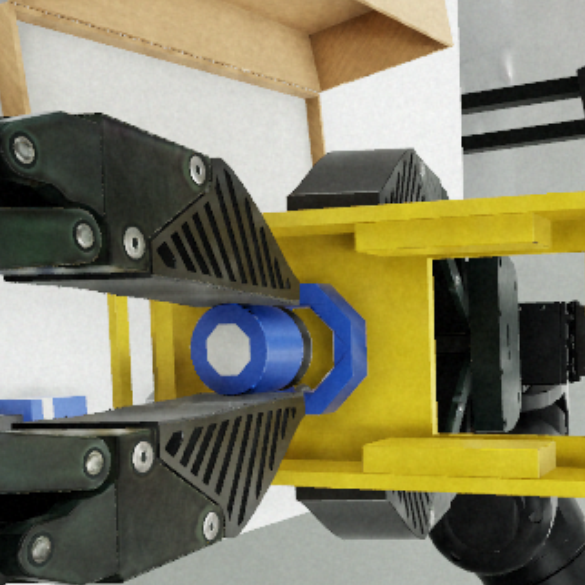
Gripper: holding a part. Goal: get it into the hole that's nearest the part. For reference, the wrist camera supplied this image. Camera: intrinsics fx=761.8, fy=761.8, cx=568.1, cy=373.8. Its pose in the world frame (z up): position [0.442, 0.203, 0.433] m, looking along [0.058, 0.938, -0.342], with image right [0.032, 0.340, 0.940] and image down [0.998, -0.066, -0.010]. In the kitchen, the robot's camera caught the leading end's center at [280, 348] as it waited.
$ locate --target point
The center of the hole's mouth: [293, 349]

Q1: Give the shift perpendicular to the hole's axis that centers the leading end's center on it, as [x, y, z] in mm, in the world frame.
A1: [0.5, -0.3, -3.4]
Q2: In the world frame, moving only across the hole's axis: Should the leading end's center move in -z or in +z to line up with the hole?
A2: -z
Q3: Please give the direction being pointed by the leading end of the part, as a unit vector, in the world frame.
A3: [0.01, 1.00, -0.07]
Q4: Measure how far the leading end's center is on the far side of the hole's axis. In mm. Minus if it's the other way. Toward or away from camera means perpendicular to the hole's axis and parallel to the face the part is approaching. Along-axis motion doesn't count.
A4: -3.4
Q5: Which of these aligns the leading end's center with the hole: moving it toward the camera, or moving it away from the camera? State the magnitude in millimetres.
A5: Away, 3.4 mm
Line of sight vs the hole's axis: 35°
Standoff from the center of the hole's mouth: 10.3 mm
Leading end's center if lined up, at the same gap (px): [269, 350]
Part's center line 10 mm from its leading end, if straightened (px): [255, 349]
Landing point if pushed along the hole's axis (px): [303, 347]
